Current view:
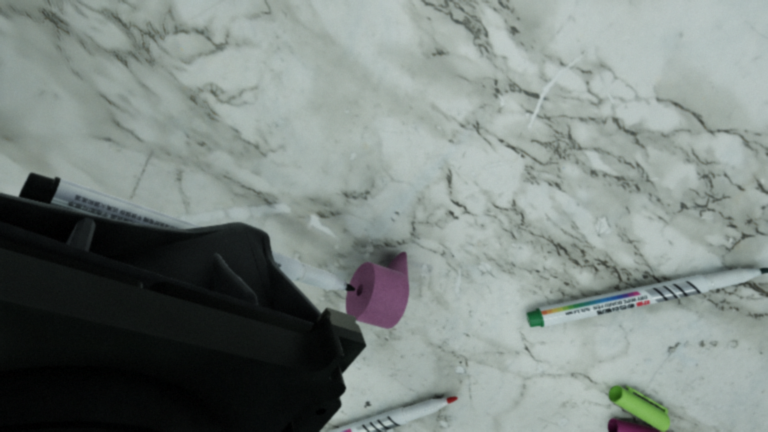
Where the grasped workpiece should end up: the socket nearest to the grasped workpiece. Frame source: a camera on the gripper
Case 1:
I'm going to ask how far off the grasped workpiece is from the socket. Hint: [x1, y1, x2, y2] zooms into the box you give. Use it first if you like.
[280, 230, 380, 330]
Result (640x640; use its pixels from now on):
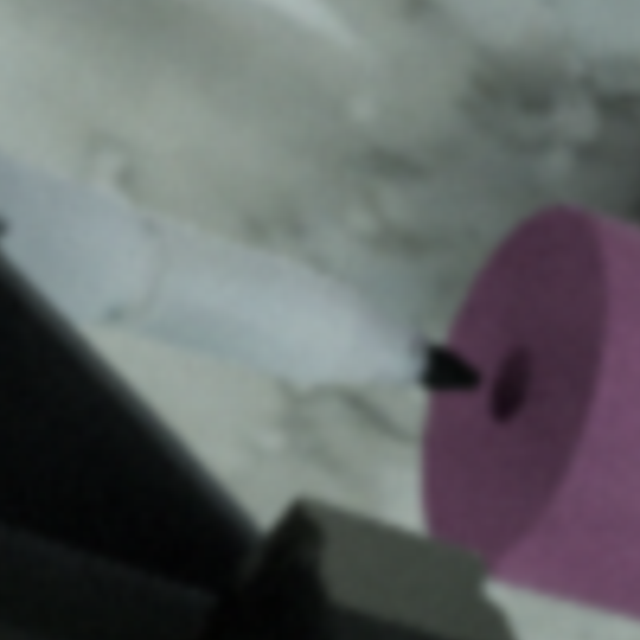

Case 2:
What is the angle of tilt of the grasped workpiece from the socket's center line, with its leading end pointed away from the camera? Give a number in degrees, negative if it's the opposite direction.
14.5

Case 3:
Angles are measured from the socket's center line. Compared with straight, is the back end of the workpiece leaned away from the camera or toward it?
Toward the camera

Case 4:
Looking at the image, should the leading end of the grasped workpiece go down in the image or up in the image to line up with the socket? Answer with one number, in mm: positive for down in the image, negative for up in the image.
-0.5

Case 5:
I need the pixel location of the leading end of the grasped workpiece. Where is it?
[477, 381]

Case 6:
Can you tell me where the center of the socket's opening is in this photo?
[510, 384]

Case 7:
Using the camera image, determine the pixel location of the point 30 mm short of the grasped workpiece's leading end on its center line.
[167, 283]

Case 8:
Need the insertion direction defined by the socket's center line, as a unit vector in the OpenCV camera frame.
[0.84, 0.33, 0.42]

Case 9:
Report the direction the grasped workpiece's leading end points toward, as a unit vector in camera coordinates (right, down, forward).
[0.70, 0.34, 0.63]

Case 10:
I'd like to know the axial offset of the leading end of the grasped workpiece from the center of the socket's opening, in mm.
2.7 mm

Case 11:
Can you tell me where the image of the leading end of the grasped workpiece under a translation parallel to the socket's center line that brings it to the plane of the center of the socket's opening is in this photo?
[508, 390]
